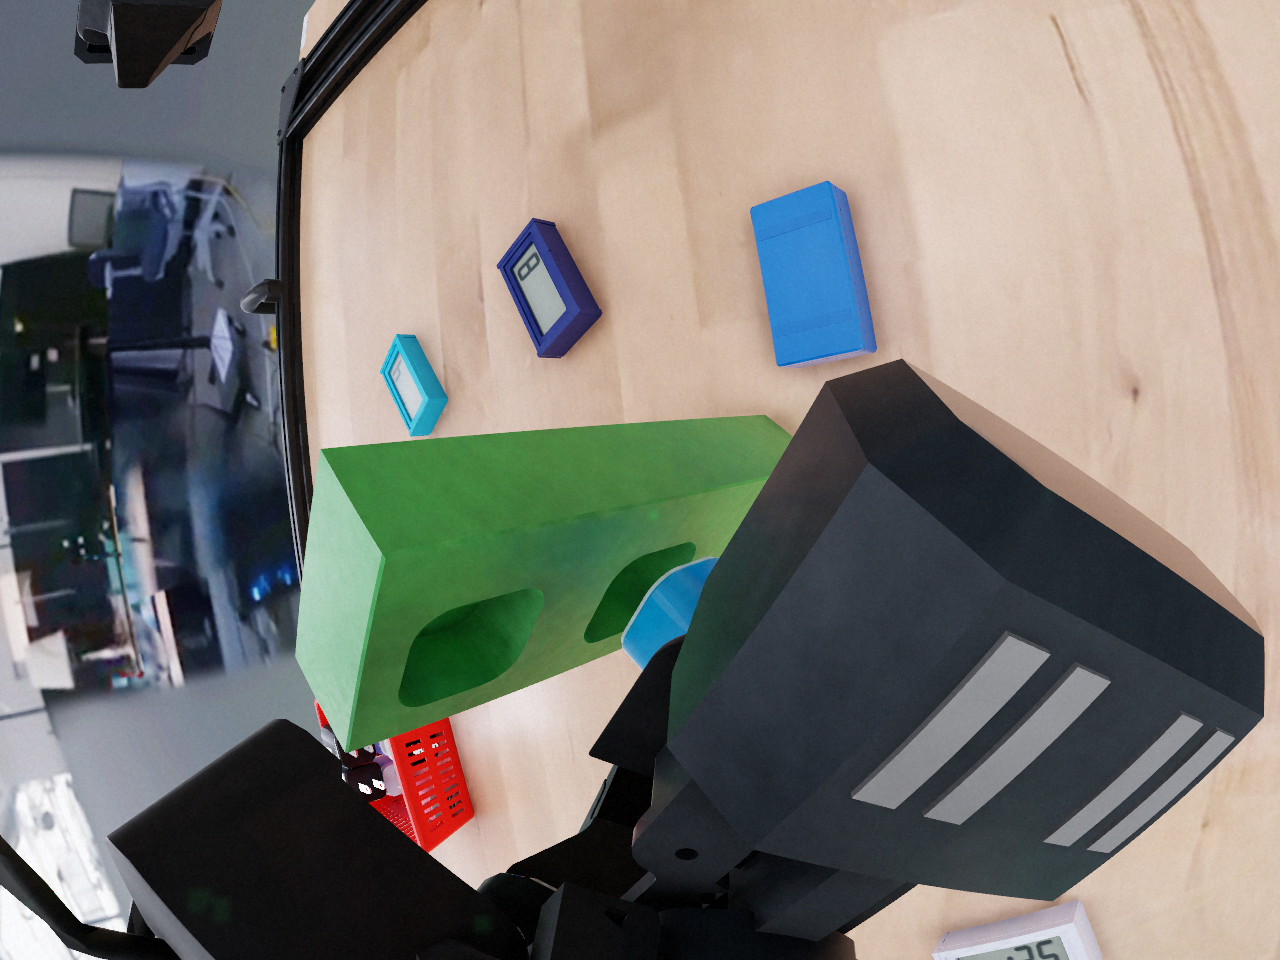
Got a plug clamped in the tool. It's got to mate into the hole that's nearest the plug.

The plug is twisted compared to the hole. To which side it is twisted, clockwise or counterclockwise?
Clockwise
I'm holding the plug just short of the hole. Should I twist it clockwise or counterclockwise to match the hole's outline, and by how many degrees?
Counterclockwise, 2.4 degrees.
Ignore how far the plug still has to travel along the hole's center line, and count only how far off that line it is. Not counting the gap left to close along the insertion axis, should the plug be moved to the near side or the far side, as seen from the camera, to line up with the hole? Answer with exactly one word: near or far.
far
